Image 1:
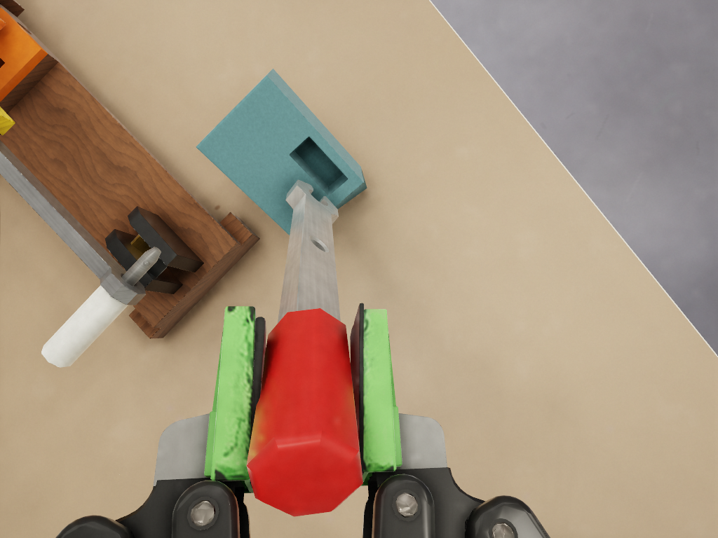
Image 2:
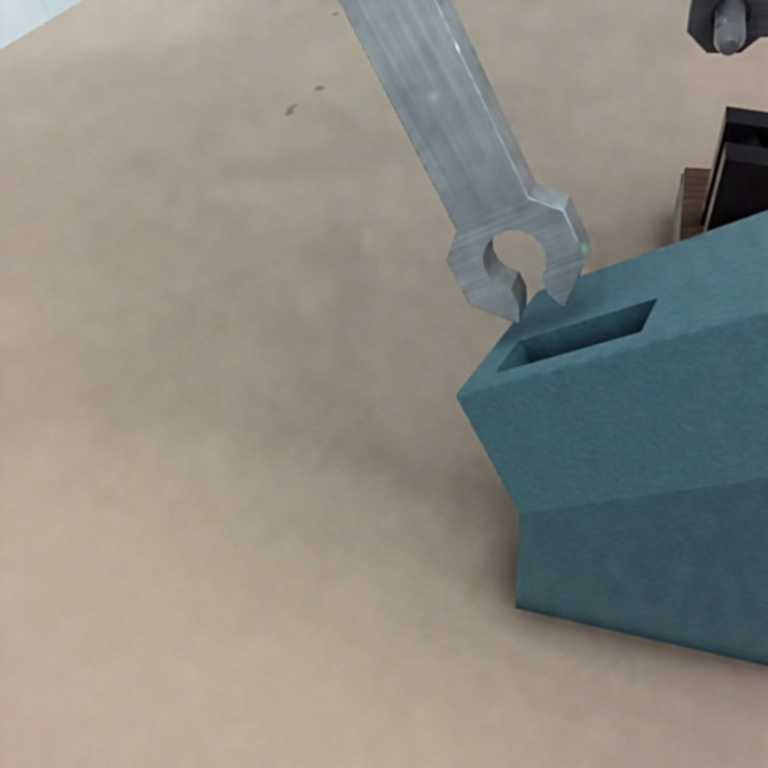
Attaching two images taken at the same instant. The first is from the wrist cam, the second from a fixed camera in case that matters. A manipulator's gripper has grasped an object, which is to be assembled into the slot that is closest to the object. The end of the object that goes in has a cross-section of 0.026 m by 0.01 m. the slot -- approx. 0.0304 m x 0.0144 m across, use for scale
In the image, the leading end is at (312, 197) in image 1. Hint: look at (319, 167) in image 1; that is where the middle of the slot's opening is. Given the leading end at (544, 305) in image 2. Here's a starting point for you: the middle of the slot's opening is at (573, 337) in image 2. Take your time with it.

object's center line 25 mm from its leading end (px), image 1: (312, 212)
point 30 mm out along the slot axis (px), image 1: (317, 185)
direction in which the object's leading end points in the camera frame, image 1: [-0.08, -0.43, 0.90]
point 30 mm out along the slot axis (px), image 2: (505, 195)
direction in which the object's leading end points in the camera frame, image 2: [0.48, 0.82, 0.32]
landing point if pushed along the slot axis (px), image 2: (552, 321)
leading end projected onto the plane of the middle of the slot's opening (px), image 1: (312, 195)
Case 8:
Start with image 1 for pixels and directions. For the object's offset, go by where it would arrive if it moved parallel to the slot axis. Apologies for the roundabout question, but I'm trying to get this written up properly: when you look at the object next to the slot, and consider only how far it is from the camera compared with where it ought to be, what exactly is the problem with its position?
It's too far from the camera
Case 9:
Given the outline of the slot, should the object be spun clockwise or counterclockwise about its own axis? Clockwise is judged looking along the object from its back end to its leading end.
clockwise
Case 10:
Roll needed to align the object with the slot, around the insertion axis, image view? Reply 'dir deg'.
cw 9.1
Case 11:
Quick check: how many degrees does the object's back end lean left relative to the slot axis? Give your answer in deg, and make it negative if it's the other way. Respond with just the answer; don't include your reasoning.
-1.1
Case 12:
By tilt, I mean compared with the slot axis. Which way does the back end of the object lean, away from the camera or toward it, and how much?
Toward the camera, 3.7 degrees.
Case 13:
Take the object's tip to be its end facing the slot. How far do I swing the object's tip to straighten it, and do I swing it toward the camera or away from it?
3.7°, toward the camera
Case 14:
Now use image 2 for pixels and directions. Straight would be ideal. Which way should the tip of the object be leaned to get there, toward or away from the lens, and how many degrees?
Toward the lens, 3.9°
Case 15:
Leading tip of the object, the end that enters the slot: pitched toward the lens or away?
Away
